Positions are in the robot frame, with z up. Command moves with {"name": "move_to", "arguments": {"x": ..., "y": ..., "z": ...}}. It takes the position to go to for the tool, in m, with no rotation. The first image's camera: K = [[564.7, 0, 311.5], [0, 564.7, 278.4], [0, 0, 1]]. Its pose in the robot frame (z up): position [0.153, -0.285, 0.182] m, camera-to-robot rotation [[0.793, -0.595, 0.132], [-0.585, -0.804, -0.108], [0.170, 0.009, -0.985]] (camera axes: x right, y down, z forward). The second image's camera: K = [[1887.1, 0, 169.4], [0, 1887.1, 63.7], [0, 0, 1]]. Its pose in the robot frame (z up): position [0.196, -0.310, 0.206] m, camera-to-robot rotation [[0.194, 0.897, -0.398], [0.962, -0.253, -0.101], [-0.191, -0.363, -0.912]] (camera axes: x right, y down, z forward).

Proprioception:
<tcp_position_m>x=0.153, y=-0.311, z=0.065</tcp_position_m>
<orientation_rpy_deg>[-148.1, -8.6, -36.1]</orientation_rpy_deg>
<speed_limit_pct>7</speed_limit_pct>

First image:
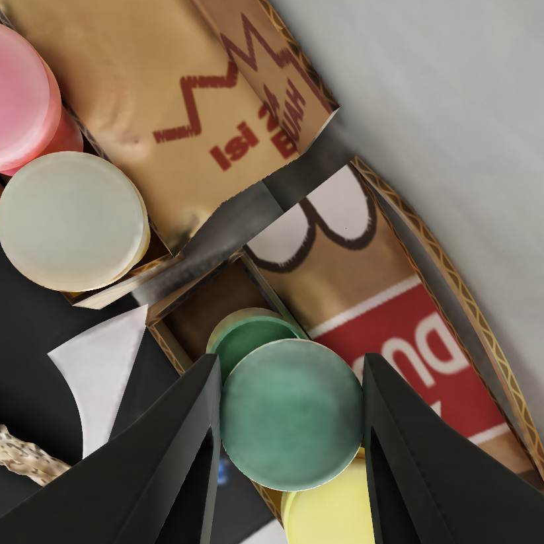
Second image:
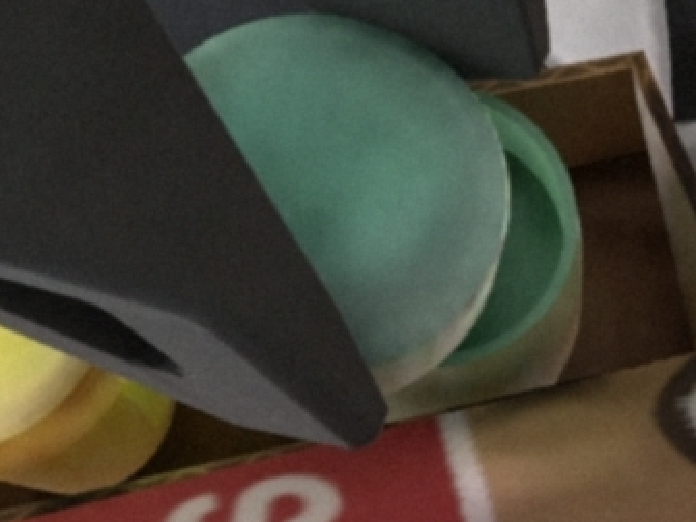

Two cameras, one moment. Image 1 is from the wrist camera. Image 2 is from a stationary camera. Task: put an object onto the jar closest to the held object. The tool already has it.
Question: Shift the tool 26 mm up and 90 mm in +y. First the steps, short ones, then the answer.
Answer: Now at x=0.153, y=-0.311, z=0.065
Move by x=0.000, y=0.090, z=0.026
x: 0.153 + 0.000 = 0.153
y: -0.311 + 0.090 = -0.221
z: 0.065 + 0.026 = 0.091
Answer: {"name": "move_to", "arguments": {"x": 0.153, "y": -0.221, "z": 0.091}}
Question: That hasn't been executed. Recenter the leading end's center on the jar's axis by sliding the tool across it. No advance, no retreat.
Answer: {"name": "move_to", "arguments": {"x": 0.152, "y": -0.302, "z": 0.065}}
